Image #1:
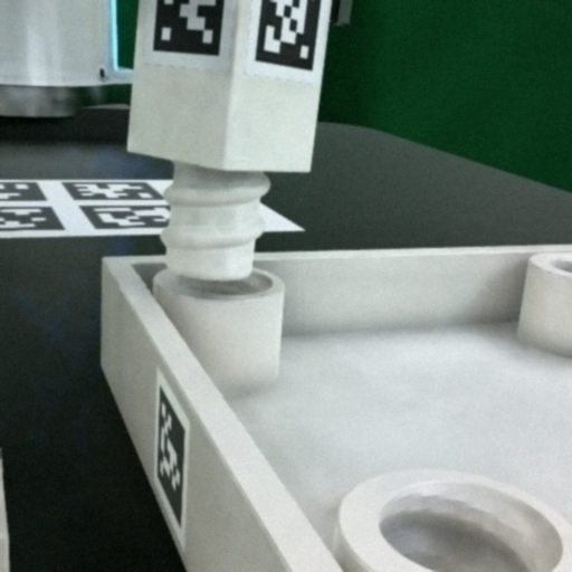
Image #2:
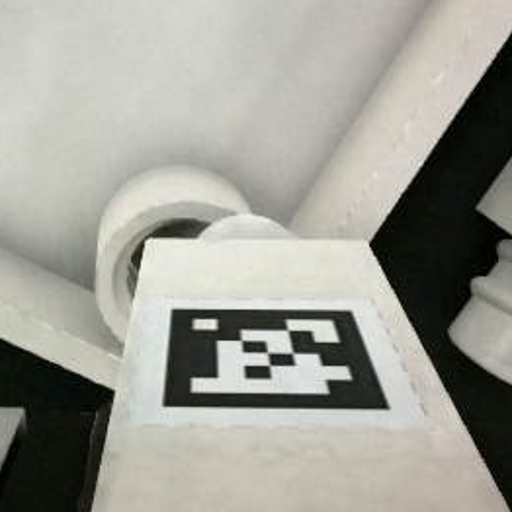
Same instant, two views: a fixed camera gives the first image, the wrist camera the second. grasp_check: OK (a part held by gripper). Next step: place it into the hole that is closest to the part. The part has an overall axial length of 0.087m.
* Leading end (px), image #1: (208, 272)
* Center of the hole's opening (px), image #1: (224, 280)
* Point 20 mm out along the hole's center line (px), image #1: (228, 201)
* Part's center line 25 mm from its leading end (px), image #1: (219, 165)
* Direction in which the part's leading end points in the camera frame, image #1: [-0.12, 0.97, 0.21]
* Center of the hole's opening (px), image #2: (181, 280)
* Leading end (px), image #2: (244, 267)
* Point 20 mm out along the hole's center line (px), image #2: (190, 330)
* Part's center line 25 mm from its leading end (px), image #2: (252, 335)
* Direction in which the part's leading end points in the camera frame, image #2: [0.02, -0.34, 0.94]
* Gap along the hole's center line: 5.1 mm
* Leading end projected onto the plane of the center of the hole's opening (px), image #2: (240, 256)
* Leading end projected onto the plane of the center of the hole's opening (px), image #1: (207, 292)

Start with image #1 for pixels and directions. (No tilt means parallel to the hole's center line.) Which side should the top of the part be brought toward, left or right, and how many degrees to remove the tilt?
Left, 3°

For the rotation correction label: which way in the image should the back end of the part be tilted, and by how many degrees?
Left, 3°

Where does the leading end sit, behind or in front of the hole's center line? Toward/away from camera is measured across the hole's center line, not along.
In front

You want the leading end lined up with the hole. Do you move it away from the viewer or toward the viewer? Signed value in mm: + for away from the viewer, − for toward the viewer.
10.7

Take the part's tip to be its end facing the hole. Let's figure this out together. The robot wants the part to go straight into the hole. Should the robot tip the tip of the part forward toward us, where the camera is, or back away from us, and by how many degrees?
Back away from us, 5 degrees.

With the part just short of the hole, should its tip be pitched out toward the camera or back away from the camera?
Back away from the camera
